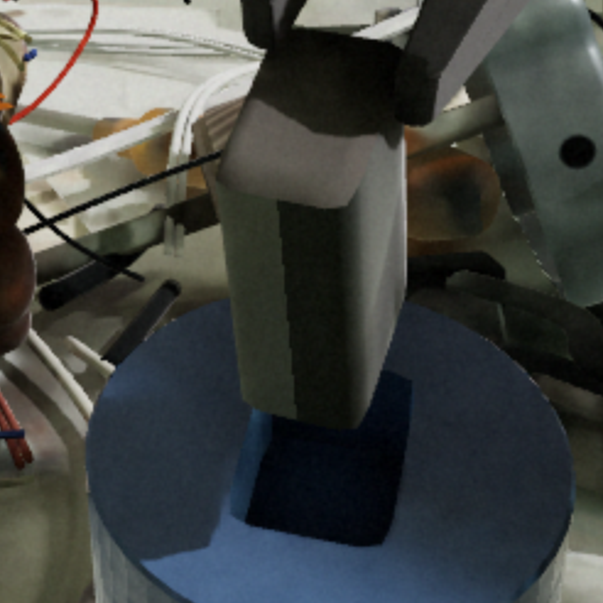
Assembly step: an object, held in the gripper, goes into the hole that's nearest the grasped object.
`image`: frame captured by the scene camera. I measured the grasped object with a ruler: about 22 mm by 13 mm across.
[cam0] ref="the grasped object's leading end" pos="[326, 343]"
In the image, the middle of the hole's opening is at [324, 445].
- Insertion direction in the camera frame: [0.10, 0.82, 0.56]
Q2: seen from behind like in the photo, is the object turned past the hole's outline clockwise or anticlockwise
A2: clockwise
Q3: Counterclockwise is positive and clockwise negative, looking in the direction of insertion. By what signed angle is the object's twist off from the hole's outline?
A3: -6°
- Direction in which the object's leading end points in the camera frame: [0.18, 0.72, 0.67]
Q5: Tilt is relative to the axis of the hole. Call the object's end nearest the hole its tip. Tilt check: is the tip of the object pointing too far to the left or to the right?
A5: right
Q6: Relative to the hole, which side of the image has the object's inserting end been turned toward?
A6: Right
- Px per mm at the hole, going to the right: 9.2
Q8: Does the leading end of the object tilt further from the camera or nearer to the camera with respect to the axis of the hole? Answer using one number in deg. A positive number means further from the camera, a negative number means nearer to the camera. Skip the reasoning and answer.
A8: 9
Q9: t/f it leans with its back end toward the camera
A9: true
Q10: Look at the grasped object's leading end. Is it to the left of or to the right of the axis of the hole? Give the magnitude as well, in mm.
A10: 0 mm
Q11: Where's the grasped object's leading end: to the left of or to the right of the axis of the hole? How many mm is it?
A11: 0 mm
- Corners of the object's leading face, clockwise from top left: [296, 253], [413, 278], [360, 443], [236, 412]
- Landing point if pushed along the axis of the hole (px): [323, 447]
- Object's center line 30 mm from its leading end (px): [314, 152]
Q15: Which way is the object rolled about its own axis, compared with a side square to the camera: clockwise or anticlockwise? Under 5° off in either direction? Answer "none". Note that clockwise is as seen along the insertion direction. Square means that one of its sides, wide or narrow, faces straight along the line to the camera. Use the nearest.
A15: Clockwise
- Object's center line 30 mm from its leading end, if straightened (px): [334, 118]
